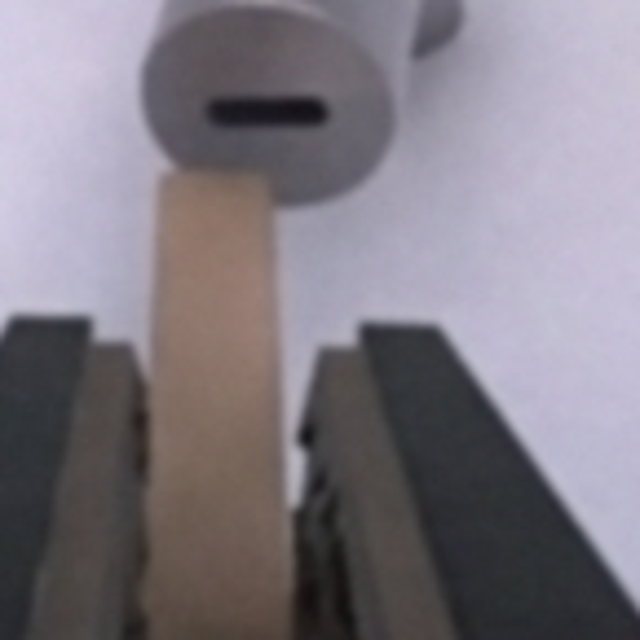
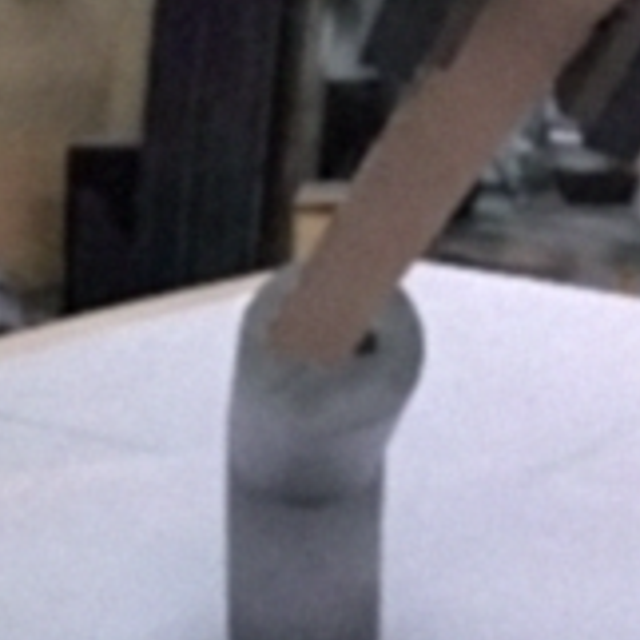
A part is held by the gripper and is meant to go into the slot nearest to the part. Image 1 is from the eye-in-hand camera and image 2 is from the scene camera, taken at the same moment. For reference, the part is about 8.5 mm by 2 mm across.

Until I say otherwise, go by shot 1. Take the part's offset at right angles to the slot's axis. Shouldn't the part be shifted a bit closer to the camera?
Yes
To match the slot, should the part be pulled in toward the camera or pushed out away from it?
Pulled in
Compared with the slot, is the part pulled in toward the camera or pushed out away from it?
Pushed out
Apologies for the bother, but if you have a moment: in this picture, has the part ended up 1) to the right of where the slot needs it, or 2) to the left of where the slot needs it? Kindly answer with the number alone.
2
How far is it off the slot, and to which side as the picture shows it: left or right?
2.4 mm to the left
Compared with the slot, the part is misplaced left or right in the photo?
Left
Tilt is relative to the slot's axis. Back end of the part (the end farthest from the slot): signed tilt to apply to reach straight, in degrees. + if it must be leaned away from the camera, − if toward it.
11.0°
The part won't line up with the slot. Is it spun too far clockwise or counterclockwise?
It's spun 12.2° too far clockwise.
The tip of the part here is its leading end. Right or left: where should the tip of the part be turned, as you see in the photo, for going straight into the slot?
right
